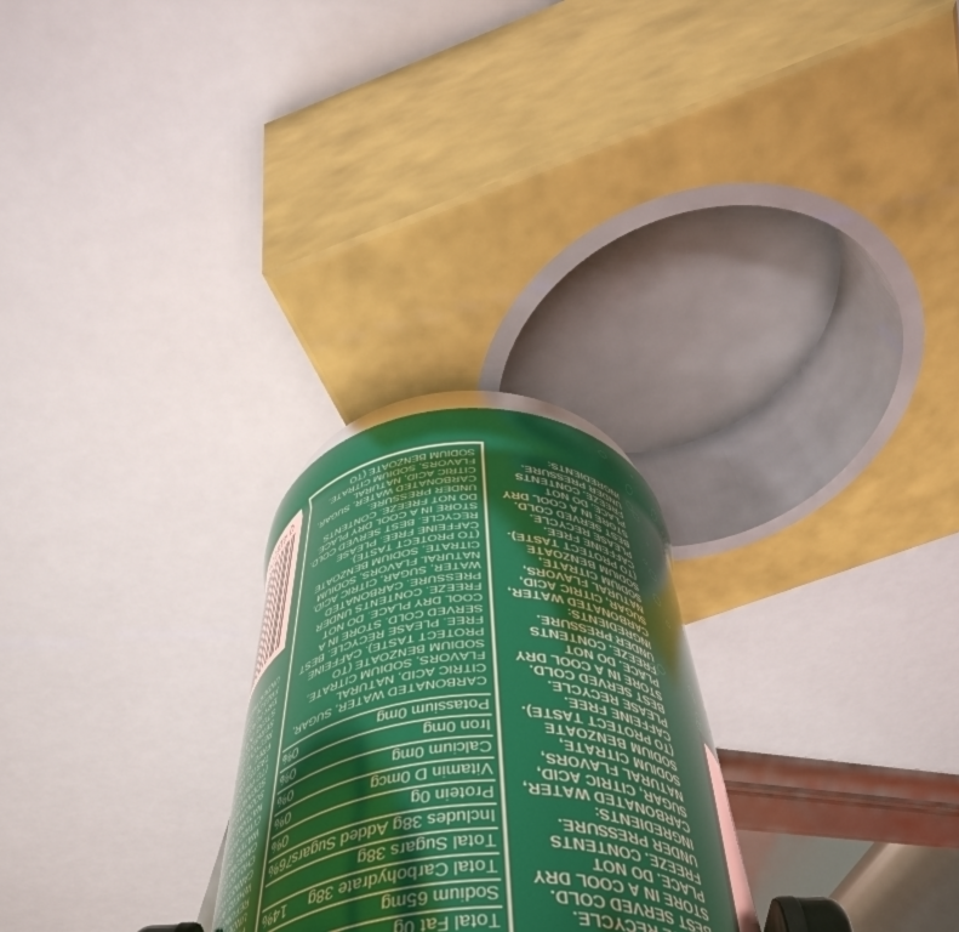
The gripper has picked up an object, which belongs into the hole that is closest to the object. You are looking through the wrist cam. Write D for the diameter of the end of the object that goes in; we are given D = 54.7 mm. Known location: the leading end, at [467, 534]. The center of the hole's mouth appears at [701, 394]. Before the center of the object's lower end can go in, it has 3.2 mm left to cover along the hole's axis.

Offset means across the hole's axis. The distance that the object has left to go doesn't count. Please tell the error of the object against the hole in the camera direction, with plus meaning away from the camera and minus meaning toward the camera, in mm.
+8.5 mm

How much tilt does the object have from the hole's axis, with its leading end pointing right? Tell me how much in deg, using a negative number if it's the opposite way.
6

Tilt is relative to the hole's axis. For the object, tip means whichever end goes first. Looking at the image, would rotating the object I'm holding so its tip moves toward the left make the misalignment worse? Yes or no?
No

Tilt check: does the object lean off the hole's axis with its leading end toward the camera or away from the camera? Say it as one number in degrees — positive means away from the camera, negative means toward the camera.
0

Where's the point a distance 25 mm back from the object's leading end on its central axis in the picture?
[472, 674]

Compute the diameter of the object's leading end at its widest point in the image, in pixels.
369

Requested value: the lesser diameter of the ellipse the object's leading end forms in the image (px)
266

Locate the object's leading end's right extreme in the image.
[648, 491]

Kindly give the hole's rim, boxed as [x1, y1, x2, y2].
[497, 206, 902, 546]

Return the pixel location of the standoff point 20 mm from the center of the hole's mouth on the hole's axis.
[746, 488]

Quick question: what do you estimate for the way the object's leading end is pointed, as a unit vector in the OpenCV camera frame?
[-0.03, -0.65, 0.76]

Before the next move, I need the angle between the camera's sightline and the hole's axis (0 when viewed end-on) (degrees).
40

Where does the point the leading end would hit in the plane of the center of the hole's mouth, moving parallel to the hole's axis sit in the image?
[464, 519]

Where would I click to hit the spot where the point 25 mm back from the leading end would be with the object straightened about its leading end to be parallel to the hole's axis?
[492, 668]
